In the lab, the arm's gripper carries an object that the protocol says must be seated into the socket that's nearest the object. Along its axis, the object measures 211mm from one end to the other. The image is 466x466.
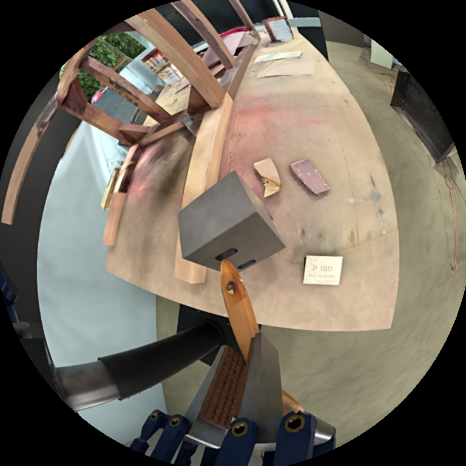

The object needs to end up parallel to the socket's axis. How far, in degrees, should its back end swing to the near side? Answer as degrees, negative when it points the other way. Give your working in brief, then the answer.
If it were straight, the object would be seen about 64° from end-on
It's seen about 51° from end-on
Its back end leans 64 - 51 = 13° to the near side, so its leading end points to the far side
=> -13
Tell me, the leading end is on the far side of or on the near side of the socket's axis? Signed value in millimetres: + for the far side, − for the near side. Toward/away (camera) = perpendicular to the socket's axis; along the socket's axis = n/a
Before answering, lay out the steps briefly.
Leading end at [224, 259], socket at [226, 254]
Gap along the axis ≈ 7.2 mm
Pushed straight in, it lands at [222, 253]
Its miss has a component of 2.5 px to the near side
Scale that way ≈ 0.49 px/mm
Offset = 2.5 / 0.49 = 5.1 mm
=> -5.1
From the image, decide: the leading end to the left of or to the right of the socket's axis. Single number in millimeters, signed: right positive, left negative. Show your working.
Leading end at [224, 259], socket at [226, 254]
Gap along the axis ≈ 7.2 mm
Pushed straight in, it lands at [222, 253]
Its miss has a component of 3.1 px left
Scale that way ≈ 1.03 px/mm
Offset = 3.1 / 1.03 = 3.0 mm
=> -3.0
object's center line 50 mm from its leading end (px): [238, 307]
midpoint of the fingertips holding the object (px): [248, 352]
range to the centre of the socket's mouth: 16.2 cm
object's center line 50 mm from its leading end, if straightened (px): [240, 311]
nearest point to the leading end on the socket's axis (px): [228, 261]
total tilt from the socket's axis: 13 degrees
